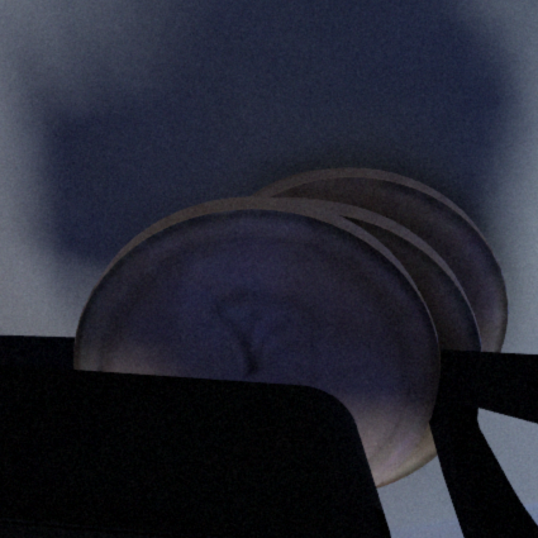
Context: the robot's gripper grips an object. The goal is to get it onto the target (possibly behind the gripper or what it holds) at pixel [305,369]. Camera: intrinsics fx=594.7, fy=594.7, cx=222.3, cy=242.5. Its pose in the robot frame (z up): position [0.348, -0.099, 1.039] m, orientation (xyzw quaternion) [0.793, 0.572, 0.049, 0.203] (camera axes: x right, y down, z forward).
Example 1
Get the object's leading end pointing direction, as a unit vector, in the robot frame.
[-0.01, -0.09, -1.00]
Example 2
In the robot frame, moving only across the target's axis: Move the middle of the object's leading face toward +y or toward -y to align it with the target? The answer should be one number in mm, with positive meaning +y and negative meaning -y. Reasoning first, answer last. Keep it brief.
Move to the right ≈ 12.0 mm, along [0.40, 0.92, 0.00]
Move away from the viewer ≈ 3.4 mm, along [0.92, -0.40, 0.00]
y: 12.0 × 0.92 + 3.4 × -0.4 = 9.7 mm
=> 9.7
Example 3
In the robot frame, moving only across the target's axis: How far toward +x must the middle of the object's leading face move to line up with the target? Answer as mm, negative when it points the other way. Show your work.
Move to the right ≈ 12.0 mm, along [0.40, 0.92, 0.00]
Move away from the viewer ≈ 3.4 mm, along [0.92, -0.40, 0.00]
x: 12.0 × 0.4 + 3.4 × 0.92 = 7.9 mm
=> 7.9
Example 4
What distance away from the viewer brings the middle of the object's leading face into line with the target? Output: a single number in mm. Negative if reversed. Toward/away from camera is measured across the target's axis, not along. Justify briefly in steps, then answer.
Leading end at [253, 360], target at [305, 369]
Gap along the axis ≈ 4.4 mm
Pushed straight on, it lands at [255, 350]
Its miss has a component of 12.3 px toward the viewer
Scale that way ≈ 3.6 px/mm
Offset = 12.3 / 3.6 = 3.4 mm
=> 3.4
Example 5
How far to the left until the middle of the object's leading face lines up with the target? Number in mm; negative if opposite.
-12.0
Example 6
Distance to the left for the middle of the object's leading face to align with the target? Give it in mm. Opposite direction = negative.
-12.0
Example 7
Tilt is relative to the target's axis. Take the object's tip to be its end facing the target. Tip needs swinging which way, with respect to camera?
Toward the camera.
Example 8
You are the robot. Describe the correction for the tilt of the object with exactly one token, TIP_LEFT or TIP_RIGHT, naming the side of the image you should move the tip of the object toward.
TIP_RIGHT
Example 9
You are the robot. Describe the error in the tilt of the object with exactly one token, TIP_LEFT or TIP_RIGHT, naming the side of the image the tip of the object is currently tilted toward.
TIP_LEFT
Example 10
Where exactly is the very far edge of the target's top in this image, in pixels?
[287, 496]
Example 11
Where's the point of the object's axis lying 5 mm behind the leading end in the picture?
[253, 373]
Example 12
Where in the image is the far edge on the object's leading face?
[240, 494]
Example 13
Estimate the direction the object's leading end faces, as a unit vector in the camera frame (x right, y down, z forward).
[0.07, -0.36, 0.93]
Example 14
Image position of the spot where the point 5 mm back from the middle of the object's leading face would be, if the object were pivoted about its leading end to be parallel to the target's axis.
[251, 373]
